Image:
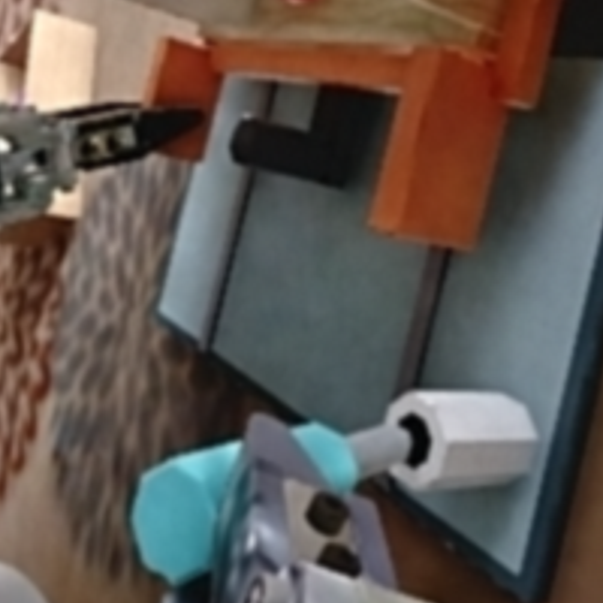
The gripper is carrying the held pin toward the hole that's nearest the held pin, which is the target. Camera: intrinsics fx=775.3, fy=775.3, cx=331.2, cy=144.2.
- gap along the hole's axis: 5 mm

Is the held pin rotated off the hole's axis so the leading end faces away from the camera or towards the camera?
away

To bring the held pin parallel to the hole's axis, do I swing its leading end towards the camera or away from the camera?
towards
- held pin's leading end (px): (402, 441)

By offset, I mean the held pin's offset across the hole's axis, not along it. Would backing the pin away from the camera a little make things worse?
No

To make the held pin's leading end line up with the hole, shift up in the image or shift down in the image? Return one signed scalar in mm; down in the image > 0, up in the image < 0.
0
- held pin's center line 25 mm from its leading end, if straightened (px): (324, 443)
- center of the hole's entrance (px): (412, 440)
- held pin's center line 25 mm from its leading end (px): (355, 457)

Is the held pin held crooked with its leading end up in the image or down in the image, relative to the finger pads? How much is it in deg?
2 deg down
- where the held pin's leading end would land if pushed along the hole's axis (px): (417, 440)

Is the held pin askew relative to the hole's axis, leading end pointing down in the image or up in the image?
up

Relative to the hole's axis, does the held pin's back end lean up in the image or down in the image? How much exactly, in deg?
7 deg down
